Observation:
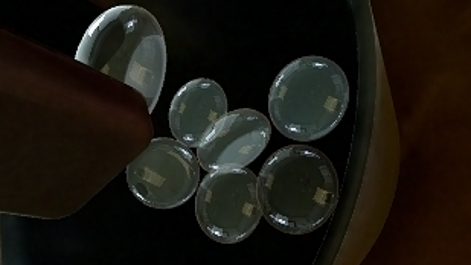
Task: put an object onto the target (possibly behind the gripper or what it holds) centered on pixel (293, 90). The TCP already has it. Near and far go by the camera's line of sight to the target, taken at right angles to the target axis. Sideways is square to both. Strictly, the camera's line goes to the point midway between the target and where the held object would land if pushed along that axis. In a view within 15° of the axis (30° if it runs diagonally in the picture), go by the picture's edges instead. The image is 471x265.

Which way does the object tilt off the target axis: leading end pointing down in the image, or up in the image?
up
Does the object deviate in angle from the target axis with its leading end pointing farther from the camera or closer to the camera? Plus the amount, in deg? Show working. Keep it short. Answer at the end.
Leading end at [141, 78]
10 mm back along its center line: [72, 59]
If it were straight, that would be at [78, 53]
The difference has a component of 4.9 px farther from the camera
At about 3.56 px/mm, that's 4.9 / 3.56 = 1.4 mm
Its back end leans asin(1.4 / 10) = 8° that way, so its leading end points closer to the camera
=> 8 degrees closer
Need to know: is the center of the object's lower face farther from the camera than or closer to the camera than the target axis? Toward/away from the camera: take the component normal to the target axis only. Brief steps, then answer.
Leading end at [141, 78], target at [293, 90]
Gap along the axis ≈ 32.8 mm
Pushed straight on, it lands at [267, 129]
Its miss has a component of 6.1 px farther from the camera
Scale that way ≈ 3.73 px/mm
Offset = 6.1 / 3.73 = 1.6 mm
=> farther
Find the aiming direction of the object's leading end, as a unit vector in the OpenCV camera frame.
[0.73, 0.14, 0.67]
